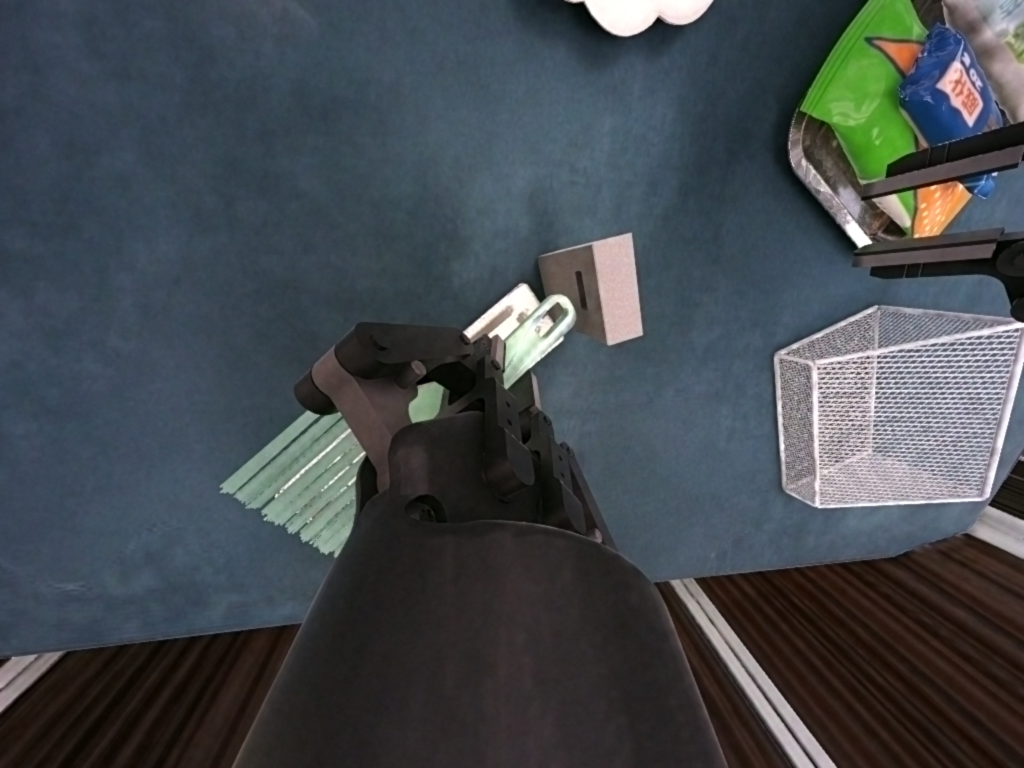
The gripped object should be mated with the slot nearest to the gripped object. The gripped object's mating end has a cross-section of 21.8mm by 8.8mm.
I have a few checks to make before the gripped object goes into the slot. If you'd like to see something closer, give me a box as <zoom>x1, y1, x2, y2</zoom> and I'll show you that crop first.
<zoom>450, 210, 620, 380</zoom>
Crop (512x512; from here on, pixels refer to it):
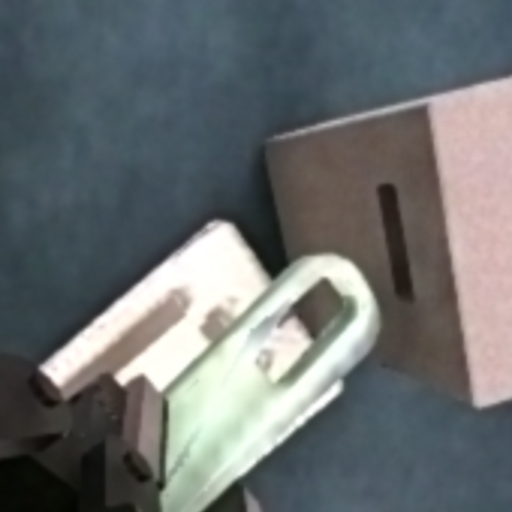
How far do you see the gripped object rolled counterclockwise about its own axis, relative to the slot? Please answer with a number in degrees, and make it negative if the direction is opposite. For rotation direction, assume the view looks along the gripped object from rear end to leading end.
0
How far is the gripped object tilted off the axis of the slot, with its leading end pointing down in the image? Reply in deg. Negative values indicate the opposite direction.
-26
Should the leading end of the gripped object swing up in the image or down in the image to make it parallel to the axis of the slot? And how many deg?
26° down
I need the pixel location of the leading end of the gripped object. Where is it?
x=357, y=279
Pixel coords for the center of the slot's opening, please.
x=395, y=244
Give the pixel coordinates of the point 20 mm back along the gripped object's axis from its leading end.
x=283, y=350
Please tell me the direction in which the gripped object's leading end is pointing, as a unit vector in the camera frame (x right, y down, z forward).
[0.72, -0.69, 0.05]
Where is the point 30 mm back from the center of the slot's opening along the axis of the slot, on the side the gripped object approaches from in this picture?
x=250, y=287
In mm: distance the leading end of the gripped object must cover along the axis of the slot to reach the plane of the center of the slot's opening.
9 mm
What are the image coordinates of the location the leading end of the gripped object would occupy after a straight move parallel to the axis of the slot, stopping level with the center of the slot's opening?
x=402, y=266
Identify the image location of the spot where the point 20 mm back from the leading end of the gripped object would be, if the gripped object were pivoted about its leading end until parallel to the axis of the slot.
x=260, y=308
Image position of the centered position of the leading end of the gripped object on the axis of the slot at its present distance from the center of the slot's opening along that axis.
x=350, y=257
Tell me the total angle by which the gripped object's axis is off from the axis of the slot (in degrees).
26
